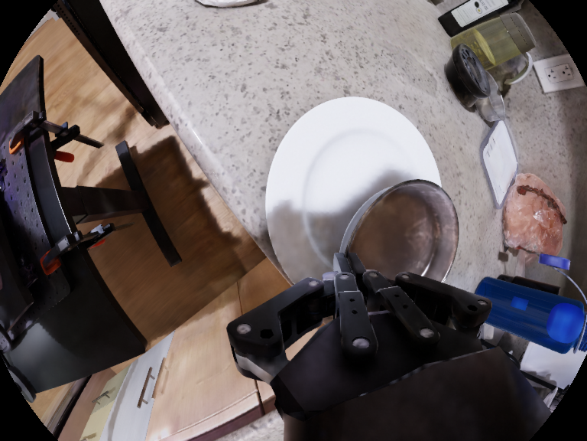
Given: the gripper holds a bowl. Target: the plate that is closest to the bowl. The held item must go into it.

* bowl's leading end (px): (394, 248)
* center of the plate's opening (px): (378, 205)
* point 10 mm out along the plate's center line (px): (385, 205)
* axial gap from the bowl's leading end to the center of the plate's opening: 20 mm
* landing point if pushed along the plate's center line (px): (381, 245)
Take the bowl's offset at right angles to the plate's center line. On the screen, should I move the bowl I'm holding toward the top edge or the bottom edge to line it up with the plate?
top
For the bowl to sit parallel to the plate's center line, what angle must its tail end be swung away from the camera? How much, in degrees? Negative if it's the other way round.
3
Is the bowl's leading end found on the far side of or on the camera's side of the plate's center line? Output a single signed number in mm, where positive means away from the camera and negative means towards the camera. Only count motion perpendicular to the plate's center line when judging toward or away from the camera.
11
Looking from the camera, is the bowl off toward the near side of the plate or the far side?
Far side
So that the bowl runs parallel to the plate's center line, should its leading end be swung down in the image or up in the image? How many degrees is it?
down, 9 deg
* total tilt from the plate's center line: 10 deg
